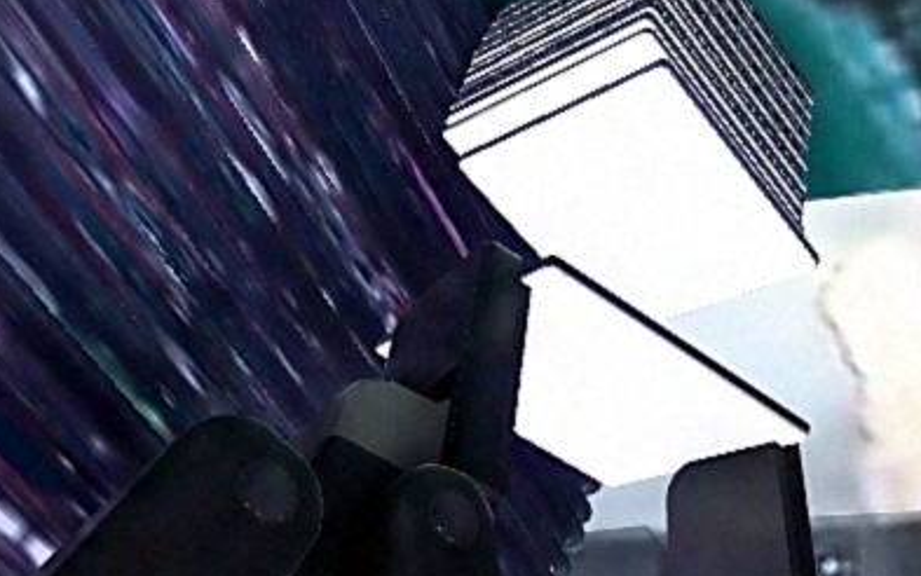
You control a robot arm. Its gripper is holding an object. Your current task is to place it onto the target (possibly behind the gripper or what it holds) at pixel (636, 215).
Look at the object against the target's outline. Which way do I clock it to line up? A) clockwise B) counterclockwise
A

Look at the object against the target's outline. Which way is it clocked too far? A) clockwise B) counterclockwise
B

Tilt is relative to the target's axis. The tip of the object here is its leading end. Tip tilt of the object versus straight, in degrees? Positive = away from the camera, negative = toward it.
-12.2°

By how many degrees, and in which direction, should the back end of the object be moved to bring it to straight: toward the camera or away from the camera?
12.2°, toward the camera
